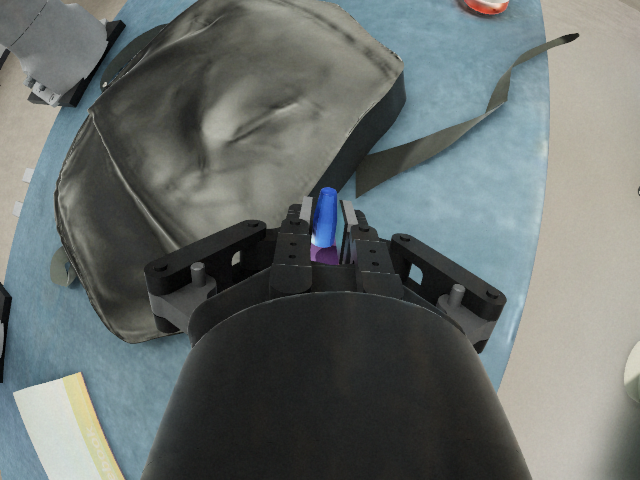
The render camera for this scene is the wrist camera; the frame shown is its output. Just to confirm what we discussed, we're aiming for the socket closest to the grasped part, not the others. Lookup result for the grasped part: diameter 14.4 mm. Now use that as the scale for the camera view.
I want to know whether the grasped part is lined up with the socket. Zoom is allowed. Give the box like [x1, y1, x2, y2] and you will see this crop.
[280, 170, 400, 290]
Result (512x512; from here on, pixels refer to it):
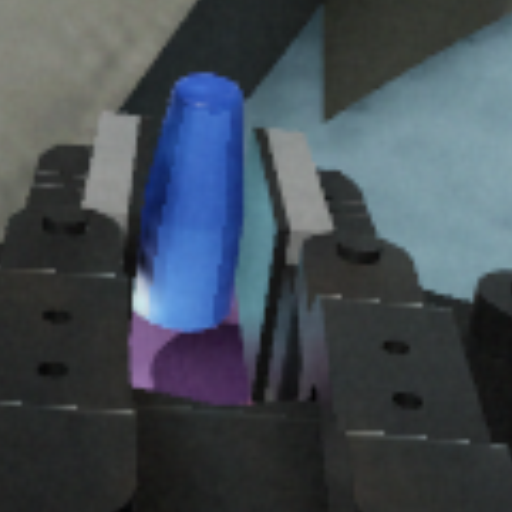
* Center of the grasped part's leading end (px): (180, 300)
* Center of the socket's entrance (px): (214, 365)
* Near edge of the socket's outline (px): (223, 409)
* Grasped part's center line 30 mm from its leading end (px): (206, 111)
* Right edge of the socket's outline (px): (278, 352)
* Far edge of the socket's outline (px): (205, 323)
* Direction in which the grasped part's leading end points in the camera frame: [-0.10, 0.80, 0.59]
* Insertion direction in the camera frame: [0.16, 0.76, 0.63]
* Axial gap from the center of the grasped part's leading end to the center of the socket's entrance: 13 mm
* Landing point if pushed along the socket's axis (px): (194, 367)
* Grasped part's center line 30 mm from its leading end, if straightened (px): (143, 120)

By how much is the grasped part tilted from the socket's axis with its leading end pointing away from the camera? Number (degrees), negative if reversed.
-2

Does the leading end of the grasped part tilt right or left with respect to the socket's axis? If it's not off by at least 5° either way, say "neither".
Left
